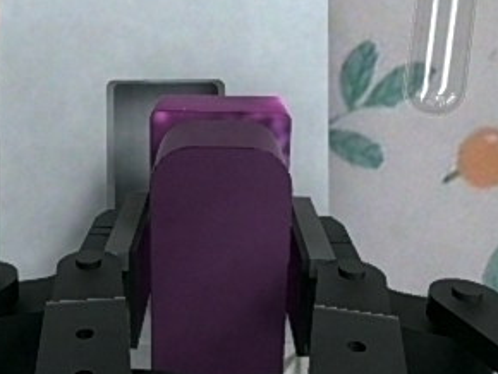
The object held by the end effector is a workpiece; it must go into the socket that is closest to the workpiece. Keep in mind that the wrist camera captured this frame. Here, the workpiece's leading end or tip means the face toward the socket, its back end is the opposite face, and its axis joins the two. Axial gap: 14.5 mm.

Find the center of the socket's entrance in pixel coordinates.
(166, 191)

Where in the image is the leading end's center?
(217, 210)

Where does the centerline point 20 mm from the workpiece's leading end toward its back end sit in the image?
(217, 242)

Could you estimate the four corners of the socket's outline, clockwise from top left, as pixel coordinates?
(105, 80), (225, 79), (226, 302), (108, 304)

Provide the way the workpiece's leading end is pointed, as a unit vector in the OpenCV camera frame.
[0.07, -0.24, 0.97]

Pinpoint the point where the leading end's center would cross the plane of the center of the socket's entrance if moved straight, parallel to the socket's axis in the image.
(213, 201)

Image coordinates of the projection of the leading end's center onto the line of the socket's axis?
(166, 199)

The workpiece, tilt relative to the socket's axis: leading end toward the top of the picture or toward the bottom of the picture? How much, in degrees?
13 deg up

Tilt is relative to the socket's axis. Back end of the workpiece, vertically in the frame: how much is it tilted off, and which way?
13°, down

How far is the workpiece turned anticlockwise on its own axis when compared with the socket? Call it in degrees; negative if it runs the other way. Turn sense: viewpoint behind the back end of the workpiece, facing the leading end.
-1

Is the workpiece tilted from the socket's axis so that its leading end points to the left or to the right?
Right

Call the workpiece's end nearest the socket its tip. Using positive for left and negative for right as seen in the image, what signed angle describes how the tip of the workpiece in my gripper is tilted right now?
-4°

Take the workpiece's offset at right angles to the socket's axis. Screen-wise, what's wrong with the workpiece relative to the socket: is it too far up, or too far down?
It's too far down on the screen.

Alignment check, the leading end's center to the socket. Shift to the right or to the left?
Left

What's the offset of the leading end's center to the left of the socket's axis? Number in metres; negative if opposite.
-0.0138
